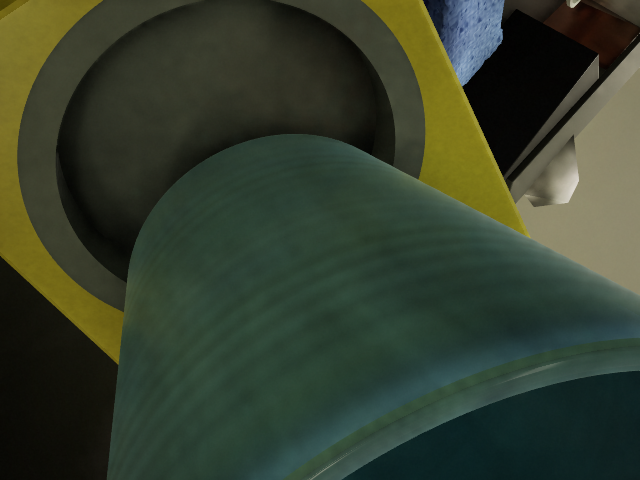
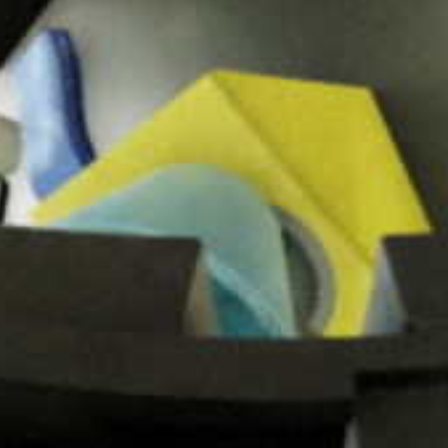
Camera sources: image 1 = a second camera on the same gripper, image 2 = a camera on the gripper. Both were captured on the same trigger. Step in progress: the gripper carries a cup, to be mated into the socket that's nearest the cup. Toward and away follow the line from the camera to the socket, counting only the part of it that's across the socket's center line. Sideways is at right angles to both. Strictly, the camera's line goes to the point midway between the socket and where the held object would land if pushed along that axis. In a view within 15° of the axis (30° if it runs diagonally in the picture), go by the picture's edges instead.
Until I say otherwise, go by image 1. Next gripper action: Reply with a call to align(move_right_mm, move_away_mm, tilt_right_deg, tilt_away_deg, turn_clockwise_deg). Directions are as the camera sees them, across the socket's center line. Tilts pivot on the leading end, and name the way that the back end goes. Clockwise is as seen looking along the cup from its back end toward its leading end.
align(-0.8, -21.8, -5, 4, 0)

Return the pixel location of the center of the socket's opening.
x=234, y=168

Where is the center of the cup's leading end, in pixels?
x=277, y=271

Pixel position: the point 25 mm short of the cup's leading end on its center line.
x=319, y=346

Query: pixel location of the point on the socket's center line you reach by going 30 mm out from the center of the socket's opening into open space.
x=270, y=265

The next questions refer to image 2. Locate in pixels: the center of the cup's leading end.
x=198, y=239

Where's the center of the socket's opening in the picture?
x=230, y=291

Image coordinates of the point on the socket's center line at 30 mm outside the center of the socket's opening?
x=217, y=329

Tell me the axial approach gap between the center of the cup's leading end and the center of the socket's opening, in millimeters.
3.0

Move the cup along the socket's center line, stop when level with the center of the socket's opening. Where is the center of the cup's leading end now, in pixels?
x=200, y=237

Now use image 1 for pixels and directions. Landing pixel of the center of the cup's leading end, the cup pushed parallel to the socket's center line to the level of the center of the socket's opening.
x=274, y=262

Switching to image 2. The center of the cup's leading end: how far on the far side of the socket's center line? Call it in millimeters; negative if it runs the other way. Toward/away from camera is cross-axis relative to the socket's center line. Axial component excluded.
-14.4

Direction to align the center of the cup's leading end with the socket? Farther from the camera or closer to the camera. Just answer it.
Farther

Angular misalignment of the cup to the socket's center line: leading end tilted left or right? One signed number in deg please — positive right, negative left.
0
